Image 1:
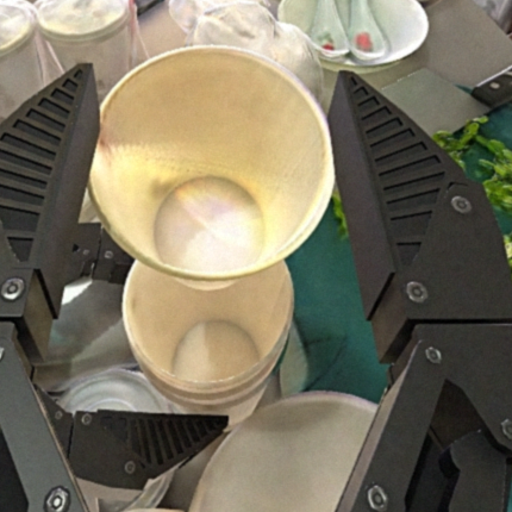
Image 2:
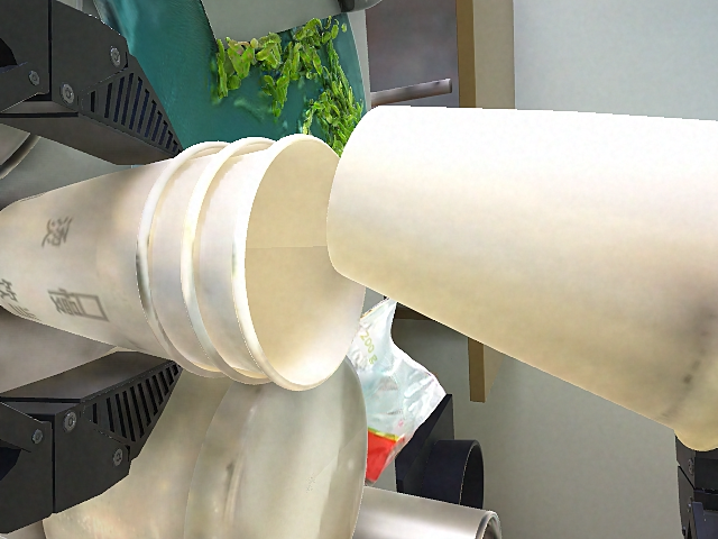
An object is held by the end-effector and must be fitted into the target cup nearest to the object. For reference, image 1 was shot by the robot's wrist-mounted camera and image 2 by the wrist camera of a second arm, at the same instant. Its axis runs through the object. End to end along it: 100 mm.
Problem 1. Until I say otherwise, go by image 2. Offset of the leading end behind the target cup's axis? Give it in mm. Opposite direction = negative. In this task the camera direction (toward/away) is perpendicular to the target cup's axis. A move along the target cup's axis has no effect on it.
2.7

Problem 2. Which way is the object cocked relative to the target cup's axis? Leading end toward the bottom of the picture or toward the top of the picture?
up

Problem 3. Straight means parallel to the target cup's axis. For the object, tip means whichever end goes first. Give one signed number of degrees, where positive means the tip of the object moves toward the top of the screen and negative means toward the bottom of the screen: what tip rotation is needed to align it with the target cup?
-16

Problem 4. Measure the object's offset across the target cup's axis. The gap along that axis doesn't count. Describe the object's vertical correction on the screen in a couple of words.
Move it down

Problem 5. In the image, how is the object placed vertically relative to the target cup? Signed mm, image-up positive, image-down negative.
+21.1 mm

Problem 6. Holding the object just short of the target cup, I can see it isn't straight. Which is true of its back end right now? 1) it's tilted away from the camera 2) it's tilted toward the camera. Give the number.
1

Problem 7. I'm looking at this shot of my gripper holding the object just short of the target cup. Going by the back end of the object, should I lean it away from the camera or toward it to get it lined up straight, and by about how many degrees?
Toward the camera, 2°
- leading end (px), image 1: [208, 231]
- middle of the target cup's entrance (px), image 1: [208, 292]
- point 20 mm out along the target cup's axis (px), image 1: [206, 271]
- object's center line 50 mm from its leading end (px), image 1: [209, 197]
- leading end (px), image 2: [367, 193]
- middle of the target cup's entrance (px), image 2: [317, 263]
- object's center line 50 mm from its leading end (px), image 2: [533, 235]
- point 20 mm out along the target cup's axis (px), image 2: [375, 263]
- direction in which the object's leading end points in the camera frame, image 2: [-0.90, -0.28, 0.35]
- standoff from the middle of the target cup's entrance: 16.8 mm
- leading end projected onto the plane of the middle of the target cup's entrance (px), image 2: [318, 196]
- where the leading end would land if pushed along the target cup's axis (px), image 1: [210, 249]
